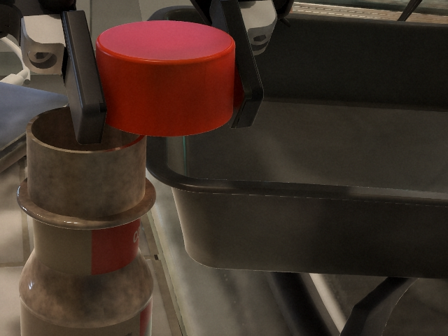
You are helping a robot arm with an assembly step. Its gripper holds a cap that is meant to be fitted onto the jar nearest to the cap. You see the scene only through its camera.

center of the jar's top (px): x=86, y=128
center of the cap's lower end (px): x=165, y=111
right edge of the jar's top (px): x=147, y=129
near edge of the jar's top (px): x=84, y=153
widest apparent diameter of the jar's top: 121 px
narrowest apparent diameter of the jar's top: 48 px
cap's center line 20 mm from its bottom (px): x=165, y=50
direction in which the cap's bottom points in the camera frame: [-0.03, 0.91, 0.41]
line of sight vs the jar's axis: 67°
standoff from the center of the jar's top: 6.1 mm
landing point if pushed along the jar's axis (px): x=164, y=129

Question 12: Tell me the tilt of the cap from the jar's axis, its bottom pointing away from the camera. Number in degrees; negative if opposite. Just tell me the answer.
-1

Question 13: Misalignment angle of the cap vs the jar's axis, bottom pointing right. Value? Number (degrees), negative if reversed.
1

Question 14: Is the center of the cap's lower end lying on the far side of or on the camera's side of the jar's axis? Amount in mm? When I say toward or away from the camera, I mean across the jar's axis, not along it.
far side, 0.6 mm
